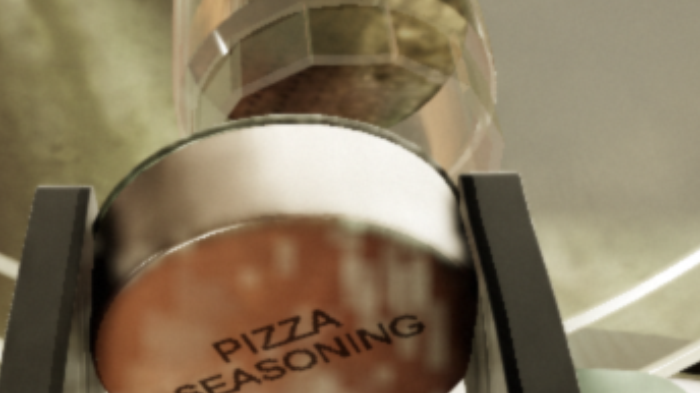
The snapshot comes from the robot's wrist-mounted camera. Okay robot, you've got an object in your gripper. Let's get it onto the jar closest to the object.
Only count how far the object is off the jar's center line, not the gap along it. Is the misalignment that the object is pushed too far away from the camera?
Yes
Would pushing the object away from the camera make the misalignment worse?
Yes
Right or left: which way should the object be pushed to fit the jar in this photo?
It should be pushed to the right.
